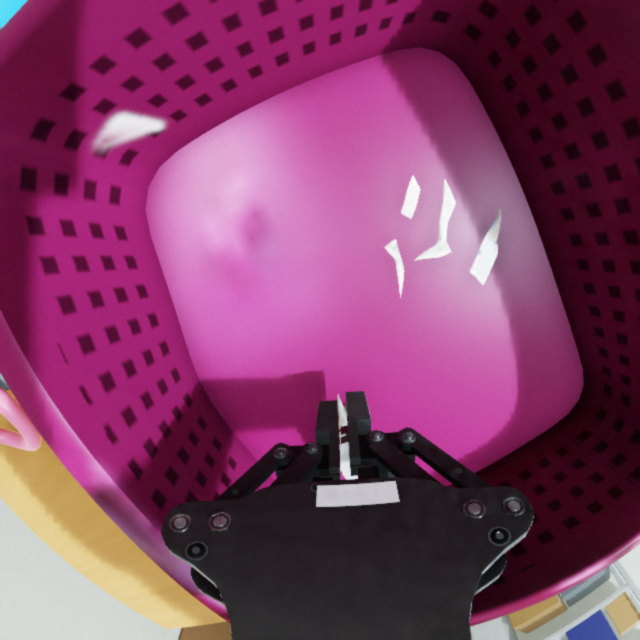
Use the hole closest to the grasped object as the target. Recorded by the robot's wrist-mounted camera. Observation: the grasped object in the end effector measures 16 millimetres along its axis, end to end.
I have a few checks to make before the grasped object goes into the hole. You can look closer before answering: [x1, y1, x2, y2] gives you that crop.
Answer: [300, 380, 400, 480]
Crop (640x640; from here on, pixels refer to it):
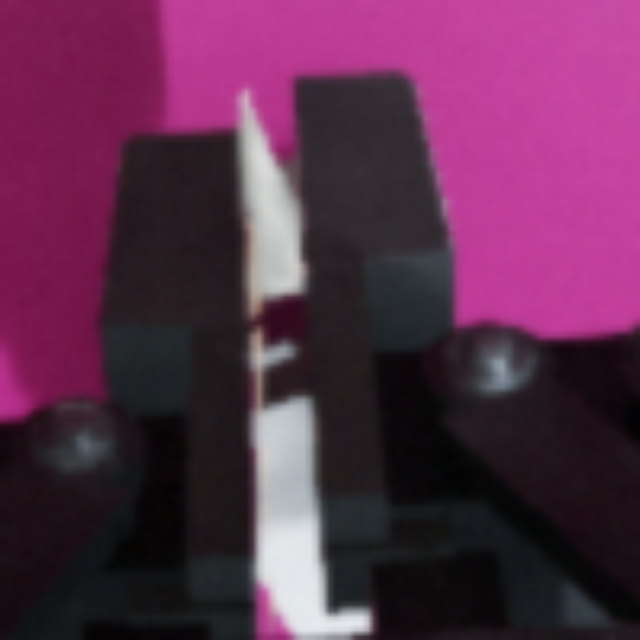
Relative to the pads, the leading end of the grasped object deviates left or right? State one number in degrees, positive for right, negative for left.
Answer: 4
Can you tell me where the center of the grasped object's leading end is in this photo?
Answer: (279, 295)
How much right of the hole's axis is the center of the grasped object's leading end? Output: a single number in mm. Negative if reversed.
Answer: 3
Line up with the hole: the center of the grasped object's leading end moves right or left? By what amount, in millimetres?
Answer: Left, 3 mm
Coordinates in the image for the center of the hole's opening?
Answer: (264, 358)
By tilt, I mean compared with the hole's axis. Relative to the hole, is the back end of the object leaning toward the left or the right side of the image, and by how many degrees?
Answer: Toward the right side, 13 degrees
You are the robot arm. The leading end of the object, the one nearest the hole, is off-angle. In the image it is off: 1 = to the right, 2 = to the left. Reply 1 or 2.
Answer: 2
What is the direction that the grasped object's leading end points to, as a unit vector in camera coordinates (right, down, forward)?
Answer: [0.17, 0.93, 0.32]
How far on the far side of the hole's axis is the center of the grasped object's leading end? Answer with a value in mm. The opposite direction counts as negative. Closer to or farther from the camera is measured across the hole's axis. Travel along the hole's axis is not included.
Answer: -2
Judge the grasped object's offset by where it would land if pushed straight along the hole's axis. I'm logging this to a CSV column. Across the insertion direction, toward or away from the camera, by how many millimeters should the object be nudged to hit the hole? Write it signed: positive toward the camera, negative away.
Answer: -2
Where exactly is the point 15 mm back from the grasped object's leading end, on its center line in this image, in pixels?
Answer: (246, 100)
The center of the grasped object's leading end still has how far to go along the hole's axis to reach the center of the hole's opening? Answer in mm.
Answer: 5 mm
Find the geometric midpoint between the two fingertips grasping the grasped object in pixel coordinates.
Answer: (270, 164)
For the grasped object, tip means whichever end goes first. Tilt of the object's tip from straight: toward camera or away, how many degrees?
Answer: Away, 8°
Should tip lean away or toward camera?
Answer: toward
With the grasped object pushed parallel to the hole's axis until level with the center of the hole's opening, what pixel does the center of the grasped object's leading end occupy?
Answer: (309, 355)
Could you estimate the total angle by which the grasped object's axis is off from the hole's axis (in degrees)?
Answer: 15°
